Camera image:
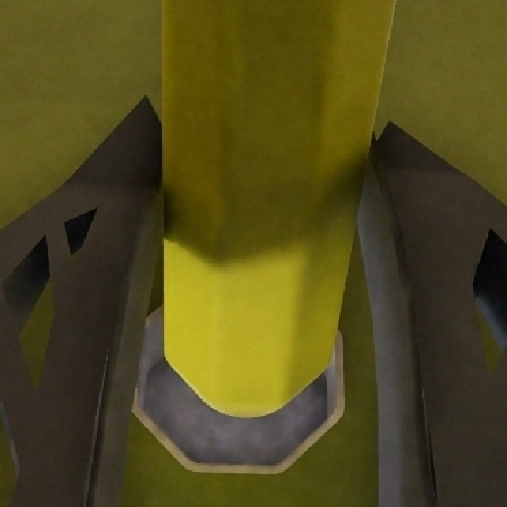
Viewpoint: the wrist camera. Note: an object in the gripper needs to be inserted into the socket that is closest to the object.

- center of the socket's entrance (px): [237, 369]
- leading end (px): [245, 368]
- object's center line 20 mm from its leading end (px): [255, 254]
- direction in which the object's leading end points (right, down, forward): [-0.06, 0.69, 0.72]
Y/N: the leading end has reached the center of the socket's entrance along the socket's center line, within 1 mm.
yes
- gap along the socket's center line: 0.8 mm
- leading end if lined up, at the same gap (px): [238, 366]
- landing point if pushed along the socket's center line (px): [245, 371]
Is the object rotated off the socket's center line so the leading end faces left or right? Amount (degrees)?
1 deg left
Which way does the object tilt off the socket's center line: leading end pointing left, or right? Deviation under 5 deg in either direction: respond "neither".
neither
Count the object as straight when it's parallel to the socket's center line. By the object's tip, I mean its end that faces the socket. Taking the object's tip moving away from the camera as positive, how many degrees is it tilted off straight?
-8°
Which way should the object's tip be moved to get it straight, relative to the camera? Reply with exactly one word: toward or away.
away
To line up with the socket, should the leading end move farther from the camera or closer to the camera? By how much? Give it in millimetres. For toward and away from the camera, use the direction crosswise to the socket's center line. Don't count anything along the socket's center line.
0.2 mm farther
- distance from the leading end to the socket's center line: 0.8 mm
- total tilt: 8 deg
